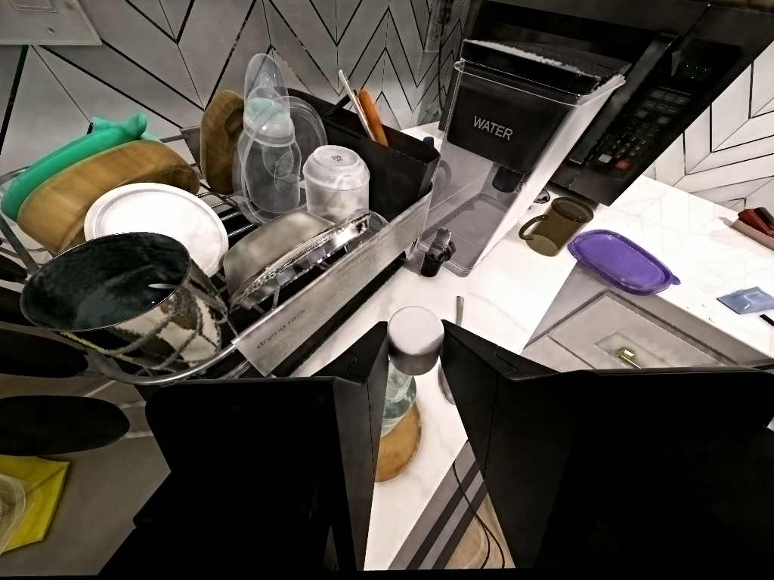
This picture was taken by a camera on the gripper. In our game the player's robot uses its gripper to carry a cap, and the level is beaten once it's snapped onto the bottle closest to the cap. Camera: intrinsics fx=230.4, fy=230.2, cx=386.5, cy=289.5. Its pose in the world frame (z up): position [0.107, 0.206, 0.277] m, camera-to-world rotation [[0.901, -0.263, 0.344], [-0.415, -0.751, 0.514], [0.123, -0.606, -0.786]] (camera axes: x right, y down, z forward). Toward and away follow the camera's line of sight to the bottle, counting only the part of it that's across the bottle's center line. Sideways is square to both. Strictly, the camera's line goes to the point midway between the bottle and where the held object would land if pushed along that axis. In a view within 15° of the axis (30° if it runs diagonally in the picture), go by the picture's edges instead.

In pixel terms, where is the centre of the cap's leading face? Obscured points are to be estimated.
[413, 351]

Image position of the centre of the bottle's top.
[397, 374]

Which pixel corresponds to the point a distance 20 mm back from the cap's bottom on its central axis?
[415, 329]

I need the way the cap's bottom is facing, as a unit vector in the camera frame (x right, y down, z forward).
[0.05, 0.63, 0.77]

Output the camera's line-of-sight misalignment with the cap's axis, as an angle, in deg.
25°

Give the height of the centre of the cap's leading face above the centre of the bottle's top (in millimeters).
35 mm

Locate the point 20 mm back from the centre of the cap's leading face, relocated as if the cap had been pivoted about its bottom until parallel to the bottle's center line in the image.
[424, 330]

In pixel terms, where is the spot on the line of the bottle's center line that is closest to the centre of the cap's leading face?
[409, 351]

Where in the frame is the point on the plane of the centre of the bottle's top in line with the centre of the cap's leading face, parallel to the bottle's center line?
[400, 374]

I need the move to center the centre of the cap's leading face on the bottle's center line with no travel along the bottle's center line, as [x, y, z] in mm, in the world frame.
[-1.7, 0.6, 0.0]

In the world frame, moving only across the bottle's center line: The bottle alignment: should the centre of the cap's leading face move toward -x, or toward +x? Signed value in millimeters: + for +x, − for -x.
-2

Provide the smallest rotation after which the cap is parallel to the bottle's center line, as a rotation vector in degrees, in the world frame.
[6, 8, 0]

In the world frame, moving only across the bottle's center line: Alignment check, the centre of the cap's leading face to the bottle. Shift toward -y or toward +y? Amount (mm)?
+y, 1 mm

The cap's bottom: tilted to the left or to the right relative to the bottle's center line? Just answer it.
right

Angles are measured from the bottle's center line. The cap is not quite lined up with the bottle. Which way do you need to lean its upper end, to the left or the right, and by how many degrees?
To the right, 9°

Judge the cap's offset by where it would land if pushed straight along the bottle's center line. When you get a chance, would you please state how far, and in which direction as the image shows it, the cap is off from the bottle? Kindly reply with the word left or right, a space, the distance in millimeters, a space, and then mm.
right 2 mm

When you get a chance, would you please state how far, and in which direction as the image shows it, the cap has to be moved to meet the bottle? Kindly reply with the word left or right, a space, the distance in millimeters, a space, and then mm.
left 2 mm

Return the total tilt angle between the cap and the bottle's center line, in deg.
10°
